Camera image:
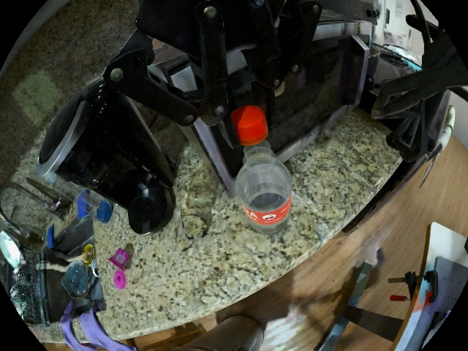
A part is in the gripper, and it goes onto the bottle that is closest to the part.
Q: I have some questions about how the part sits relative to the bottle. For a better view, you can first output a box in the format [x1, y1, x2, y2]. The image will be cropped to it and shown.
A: [220, 90, 330, 200]
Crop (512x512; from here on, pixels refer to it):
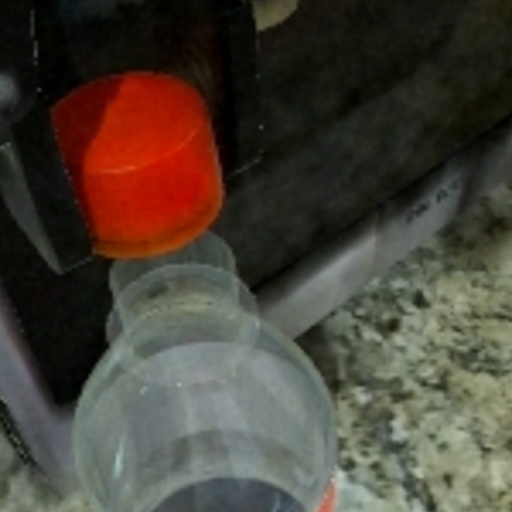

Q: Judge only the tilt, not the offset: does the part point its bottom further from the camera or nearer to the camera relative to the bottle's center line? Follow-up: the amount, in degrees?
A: Nearer, 2°

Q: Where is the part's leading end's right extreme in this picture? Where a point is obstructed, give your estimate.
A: (221, 182)

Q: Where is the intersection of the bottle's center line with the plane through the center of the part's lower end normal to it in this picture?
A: (158, 204)

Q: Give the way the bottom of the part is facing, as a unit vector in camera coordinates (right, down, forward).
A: [0.25, 0.56, 0.79]

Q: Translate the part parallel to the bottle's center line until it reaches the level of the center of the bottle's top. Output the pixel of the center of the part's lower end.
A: (168, 314)

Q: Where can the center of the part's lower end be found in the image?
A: (142, 199)

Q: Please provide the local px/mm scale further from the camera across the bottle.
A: 3.6

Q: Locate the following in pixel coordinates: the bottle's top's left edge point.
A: (107, 334)

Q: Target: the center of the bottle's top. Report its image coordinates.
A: (182, 319)
